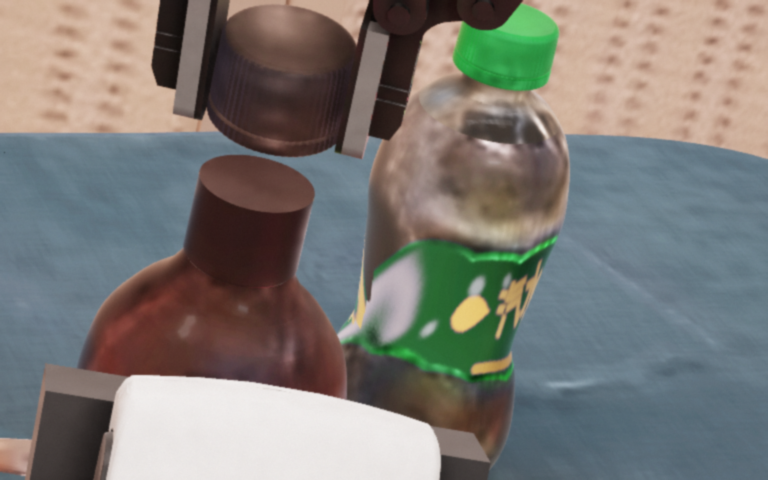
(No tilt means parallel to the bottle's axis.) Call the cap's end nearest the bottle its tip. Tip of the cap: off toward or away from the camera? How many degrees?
Away, 7°
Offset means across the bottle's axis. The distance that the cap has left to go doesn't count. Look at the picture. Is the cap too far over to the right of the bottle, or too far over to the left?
right
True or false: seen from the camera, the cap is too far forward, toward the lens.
False
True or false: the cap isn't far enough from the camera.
False
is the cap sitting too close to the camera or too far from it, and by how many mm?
too far from the camera, 6.9 mm
